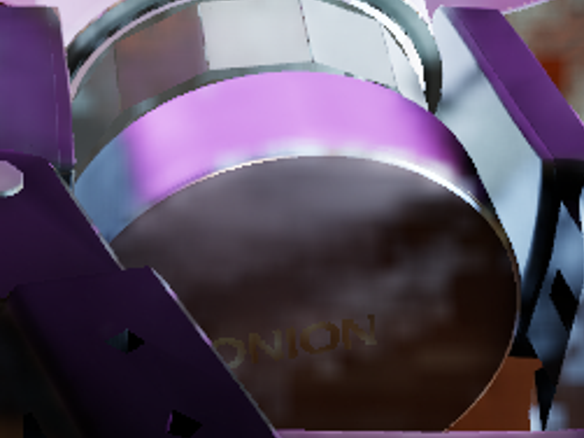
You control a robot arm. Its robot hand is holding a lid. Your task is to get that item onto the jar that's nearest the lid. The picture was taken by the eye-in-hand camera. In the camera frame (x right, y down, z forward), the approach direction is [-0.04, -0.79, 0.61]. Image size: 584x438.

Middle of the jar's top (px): (254, 186)
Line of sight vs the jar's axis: 52°
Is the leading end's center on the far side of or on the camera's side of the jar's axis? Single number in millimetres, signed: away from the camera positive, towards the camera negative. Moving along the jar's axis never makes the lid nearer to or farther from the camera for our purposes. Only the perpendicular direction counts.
-0.3
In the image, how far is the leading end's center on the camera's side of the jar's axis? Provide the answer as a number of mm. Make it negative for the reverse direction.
0.3
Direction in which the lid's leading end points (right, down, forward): [-0.03, -0.61, 0.79]
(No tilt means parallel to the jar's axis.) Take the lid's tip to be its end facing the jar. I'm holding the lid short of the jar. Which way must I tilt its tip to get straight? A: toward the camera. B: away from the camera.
A
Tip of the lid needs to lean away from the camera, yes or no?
No
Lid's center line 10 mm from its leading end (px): (284, 321)
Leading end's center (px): (267, 255)
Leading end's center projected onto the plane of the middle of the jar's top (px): (255, 184)
